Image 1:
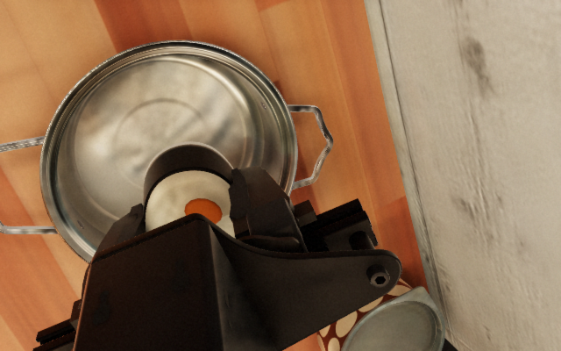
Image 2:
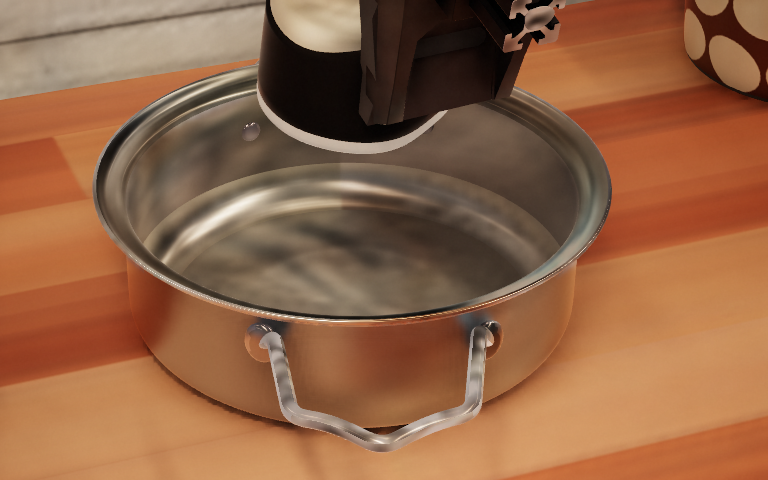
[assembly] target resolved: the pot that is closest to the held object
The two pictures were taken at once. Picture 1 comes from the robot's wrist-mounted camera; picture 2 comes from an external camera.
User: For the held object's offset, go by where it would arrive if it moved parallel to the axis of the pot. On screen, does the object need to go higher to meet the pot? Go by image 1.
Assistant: Yes
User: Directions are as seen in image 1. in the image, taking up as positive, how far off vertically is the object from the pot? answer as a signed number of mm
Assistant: -0.7 mm
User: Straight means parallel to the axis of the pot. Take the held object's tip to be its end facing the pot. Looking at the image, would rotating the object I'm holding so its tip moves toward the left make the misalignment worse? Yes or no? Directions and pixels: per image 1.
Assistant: No
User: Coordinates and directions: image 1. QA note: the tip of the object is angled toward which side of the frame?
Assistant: Right
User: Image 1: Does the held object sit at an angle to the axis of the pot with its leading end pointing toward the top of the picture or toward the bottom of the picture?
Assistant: up
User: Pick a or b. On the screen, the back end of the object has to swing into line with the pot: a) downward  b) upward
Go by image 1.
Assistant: b
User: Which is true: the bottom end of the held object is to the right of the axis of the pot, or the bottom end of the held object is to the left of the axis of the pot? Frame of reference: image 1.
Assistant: right
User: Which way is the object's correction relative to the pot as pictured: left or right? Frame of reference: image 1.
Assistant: Left
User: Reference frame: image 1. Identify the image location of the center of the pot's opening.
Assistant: (179, 171)
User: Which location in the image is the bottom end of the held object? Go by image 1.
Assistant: (193, 188)
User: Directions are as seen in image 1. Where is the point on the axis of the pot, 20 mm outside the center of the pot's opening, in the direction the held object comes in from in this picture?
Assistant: (191, 190)
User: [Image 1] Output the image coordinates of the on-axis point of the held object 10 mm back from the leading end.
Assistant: (195, 202)
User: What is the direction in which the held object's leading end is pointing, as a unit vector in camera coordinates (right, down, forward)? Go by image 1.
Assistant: [-0.20, -0.46, 0.87]
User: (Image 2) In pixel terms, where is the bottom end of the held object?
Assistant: (356, 96)
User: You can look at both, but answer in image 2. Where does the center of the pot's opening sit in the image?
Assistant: (352, 176)
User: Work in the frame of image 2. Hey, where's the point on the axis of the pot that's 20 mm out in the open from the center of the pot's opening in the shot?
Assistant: (353, 83)
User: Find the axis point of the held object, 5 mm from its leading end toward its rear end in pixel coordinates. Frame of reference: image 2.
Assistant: (359, 75)
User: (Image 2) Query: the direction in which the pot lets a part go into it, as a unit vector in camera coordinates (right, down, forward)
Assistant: [-0.02, 0.84, 0.54]
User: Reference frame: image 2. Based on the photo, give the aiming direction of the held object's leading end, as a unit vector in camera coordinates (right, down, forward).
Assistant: [-0.13, 0.73, 0.67]
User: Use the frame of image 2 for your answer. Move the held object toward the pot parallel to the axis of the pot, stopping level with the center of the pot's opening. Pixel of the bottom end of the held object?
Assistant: (355, 172)
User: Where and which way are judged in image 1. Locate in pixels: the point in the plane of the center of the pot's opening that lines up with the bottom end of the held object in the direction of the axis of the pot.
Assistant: (182, 172)
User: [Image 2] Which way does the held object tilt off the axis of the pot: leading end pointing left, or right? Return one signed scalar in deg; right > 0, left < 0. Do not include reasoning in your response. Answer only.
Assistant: -6
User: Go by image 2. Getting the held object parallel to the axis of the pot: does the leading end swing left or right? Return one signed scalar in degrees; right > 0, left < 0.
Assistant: 6
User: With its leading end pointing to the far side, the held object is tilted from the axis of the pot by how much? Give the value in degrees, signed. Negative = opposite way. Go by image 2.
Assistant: 10
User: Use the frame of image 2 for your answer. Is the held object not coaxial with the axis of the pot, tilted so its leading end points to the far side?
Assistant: yes
